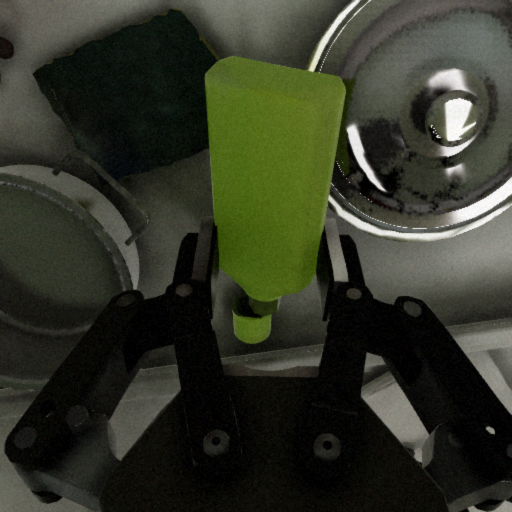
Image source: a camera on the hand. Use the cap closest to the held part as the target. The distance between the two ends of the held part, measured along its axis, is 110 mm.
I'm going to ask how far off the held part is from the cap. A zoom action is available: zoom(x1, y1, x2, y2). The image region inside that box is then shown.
zoom(180, 210, 350, 380)
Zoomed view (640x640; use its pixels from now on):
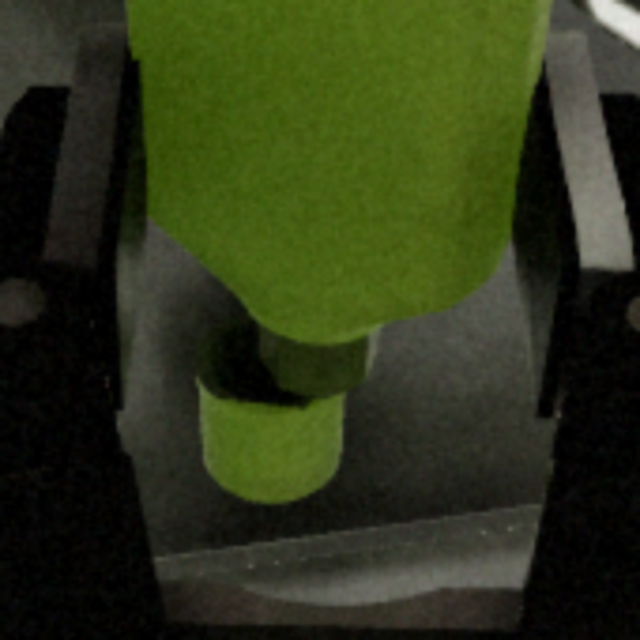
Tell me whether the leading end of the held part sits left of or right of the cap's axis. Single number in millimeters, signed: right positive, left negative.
5.7
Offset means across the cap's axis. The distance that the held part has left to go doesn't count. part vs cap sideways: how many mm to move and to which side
5.7 mm, left
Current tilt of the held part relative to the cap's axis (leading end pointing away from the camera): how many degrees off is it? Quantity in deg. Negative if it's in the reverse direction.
11
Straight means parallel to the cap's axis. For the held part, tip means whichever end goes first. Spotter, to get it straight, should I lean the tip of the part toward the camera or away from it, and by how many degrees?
Toward the camera, 11°
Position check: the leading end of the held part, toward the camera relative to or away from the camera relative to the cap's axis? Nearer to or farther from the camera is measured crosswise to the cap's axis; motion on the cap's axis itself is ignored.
Toward
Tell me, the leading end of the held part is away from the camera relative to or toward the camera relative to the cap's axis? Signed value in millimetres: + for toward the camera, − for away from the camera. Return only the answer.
3.2
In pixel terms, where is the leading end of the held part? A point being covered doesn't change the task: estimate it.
(318, 351)
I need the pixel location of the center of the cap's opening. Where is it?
(272, 360)
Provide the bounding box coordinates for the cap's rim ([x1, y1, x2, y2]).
[207, 318, 335, 403]
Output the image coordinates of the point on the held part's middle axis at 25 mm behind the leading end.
(324, 217)
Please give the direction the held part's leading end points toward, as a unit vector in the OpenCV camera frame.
[-0.01, 0.68, 0.73]
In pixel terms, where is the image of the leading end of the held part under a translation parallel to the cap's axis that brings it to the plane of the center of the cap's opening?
(317, 377)
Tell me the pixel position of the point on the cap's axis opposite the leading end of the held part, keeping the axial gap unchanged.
(272, 334)
